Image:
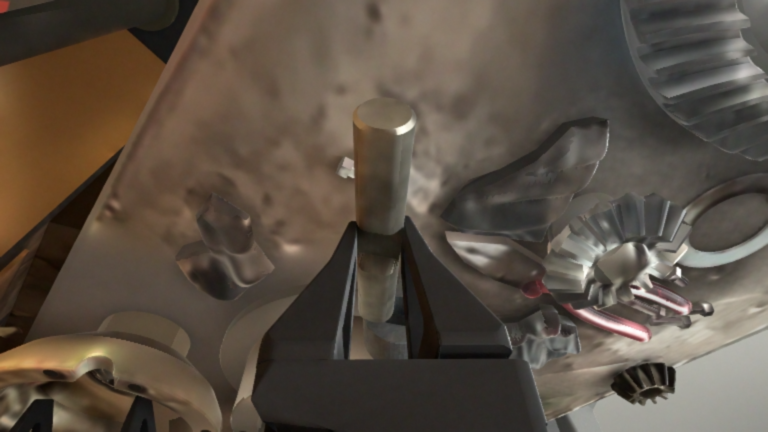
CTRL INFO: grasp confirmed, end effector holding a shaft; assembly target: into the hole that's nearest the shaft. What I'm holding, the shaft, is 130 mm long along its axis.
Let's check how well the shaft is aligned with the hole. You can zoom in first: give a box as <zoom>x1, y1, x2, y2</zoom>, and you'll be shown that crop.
<zoom>250, 200, 450, 400</zoom>
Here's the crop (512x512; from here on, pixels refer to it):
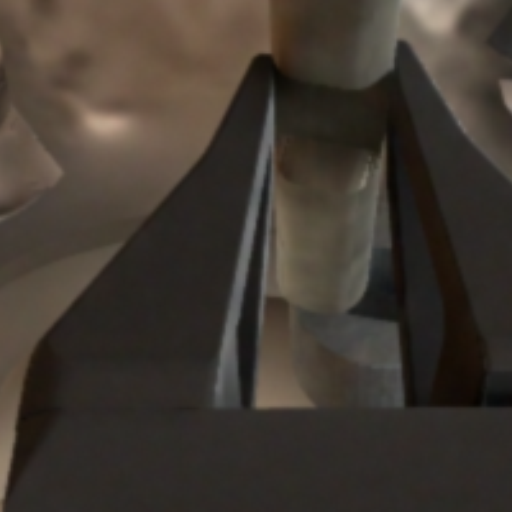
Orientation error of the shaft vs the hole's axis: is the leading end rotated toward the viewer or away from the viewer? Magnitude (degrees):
12° away
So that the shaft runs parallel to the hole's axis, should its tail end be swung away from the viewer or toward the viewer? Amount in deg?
12° away
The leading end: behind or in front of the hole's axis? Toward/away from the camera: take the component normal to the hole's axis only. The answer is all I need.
in front
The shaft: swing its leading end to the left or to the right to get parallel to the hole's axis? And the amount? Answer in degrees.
1° right
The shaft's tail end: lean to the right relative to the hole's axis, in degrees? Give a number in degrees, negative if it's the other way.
1
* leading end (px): (322, 277)
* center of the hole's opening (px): (382, 285)
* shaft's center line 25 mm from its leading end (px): (325, 220)
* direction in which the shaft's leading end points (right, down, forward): [-0.04, 0.65, 0.76]
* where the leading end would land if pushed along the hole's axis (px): (322, 313)
